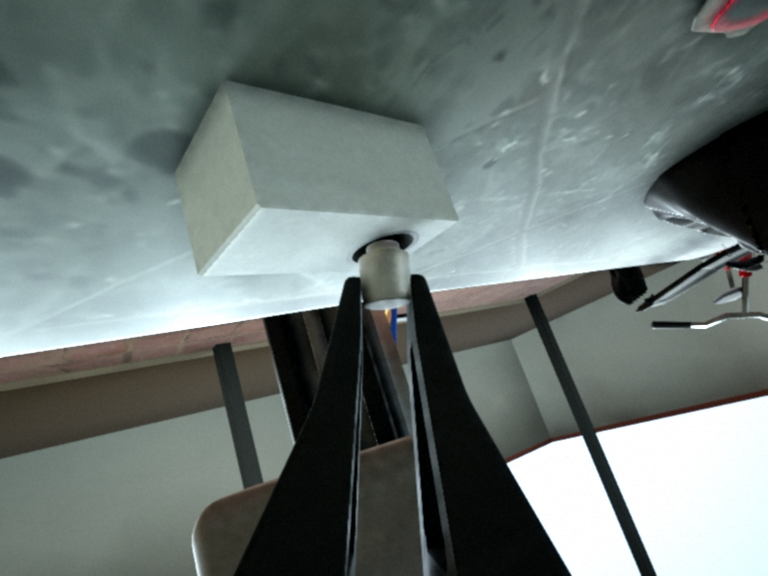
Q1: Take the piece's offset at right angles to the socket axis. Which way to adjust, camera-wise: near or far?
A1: Far.

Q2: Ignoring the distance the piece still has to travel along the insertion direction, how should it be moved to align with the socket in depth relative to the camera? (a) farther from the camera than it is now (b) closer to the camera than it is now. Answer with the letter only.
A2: a

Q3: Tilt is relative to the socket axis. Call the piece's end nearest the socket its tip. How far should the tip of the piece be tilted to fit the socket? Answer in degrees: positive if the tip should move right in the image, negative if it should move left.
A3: -11°

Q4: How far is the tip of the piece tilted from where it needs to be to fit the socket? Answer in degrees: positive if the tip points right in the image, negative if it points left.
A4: +11°

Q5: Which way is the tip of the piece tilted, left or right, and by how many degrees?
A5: Right, 11 degrees
